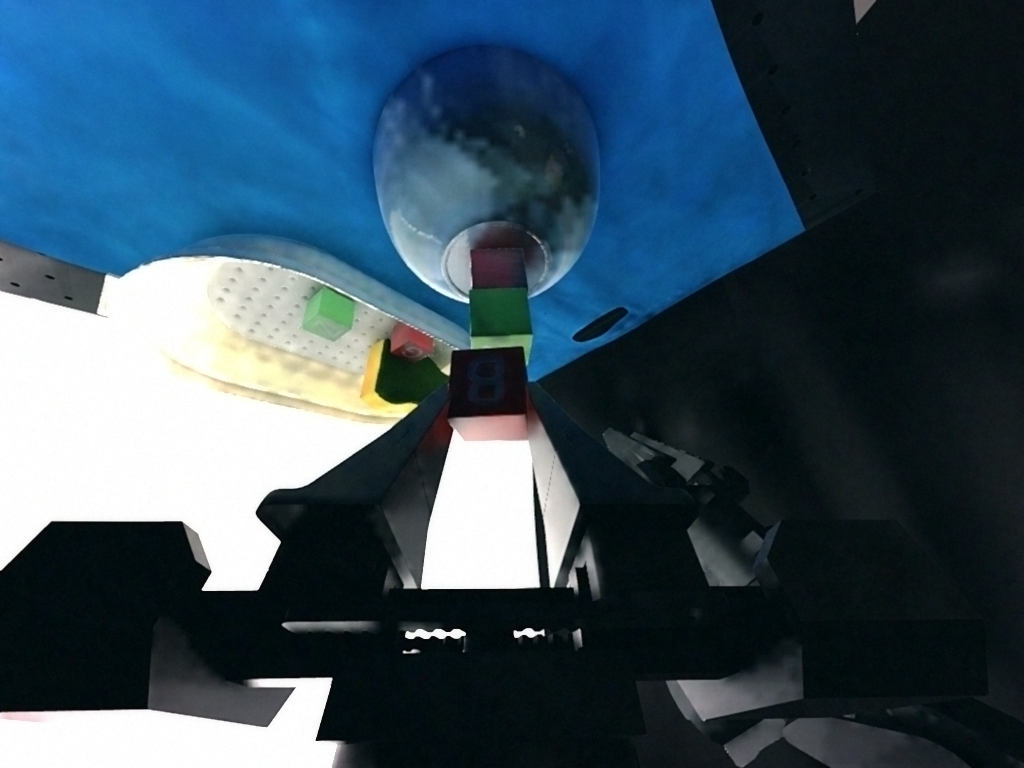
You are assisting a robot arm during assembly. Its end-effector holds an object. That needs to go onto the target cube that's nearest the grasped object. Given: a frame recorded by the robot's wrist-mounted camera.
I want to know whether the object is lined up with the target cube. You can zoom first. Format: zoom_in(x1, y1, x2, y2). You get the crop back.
zoom_in(400, 250, 660, 510)
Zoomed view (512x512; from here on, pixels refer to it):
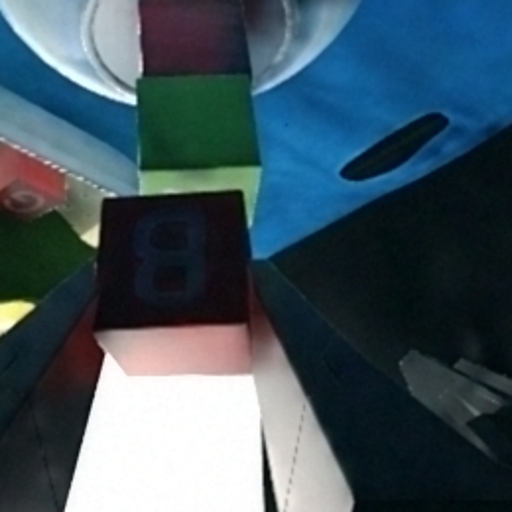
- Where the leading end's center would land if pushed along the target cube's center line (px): (178, 168)

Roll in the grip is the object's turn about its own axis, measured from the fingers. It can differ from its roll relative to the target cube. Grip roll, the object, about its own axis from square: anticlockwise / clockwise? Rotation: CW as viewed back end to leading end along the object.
Anticlockwise
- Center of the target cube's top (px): (199, 203)
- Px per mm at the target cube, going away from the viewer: 2.1

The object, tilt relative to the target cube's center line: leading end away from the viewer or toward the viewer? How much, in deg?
Away, 1°

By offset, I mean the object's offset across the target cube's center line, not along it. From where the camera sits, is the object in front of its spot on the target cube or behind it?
in front
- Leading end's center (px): (182, 228)
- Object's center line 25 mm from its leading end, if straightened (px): (190, 333)
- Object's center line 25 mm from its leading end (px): (179, 333)
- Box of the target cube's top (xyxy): [137, 166, 262, 235]

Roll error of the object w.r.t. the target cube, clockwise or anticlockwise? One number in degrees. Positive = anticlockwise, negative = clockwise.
+9

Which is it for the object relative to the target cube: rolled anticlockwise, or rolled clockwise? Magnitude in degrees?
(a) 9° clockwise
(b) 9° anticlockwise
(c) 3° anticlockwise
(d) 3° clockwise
b
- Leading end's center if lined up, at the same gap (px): (204, 259)
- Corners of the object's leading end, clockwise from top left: (100, 195), (243, 186), (253, 256), (132, 262)

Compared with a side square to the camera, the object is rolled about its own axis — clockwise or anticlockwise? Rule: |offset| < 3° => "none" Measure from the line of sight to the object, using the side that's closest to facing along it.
Anticlockwise

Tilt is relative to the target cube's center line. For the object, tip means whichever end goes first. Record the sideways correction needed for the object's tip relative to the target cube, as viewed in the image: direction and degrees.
Left, 5°

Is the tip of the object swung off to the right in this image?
Yes.
